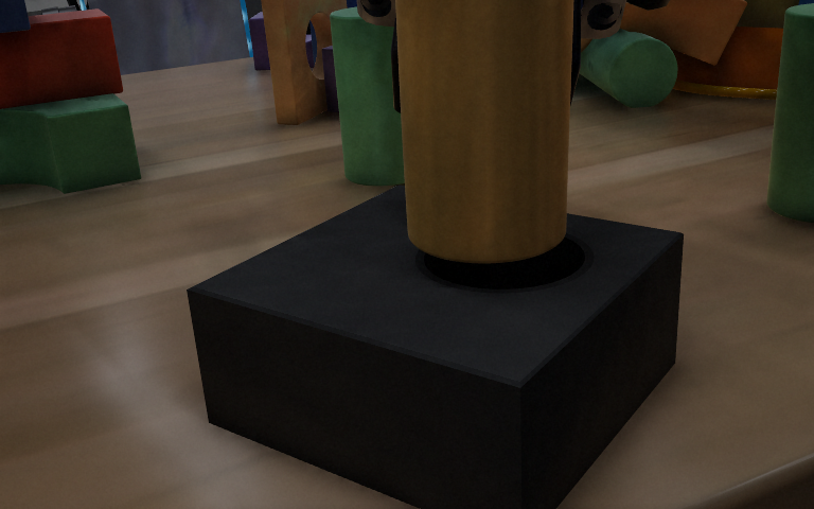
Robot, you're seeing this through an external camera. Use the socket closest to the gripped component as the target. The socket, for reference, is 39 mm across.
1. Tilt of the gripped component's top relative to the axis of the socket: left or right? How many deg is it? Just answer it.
0°
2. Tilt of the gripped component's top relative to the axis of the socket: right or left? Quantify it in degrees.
0°
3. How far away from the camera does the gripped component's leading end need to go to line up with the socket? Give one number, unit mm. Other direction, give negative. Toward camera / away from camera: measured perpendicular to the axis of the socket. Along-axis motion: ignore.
1
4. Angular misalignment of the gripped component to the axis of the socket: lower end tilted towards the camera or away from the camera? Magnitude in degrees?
Away, 1°
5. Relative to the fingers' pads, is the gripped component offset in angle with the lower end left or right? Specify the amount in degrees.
Right, 5°
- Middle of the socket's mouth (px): (503, 255)
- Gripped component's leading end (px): (486, 233)
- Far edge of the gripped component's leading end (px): (486, 205)
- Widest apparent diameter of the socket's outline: 161 px
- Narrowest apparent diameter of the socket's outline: 62 px
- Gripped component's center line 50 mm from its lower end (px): (482, 21)
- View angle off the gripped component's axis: 68°
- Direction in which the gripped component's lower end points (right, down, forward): [0.05, 0.92, 0.40]
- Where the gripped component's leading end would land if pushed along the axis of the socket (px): (487, 258)
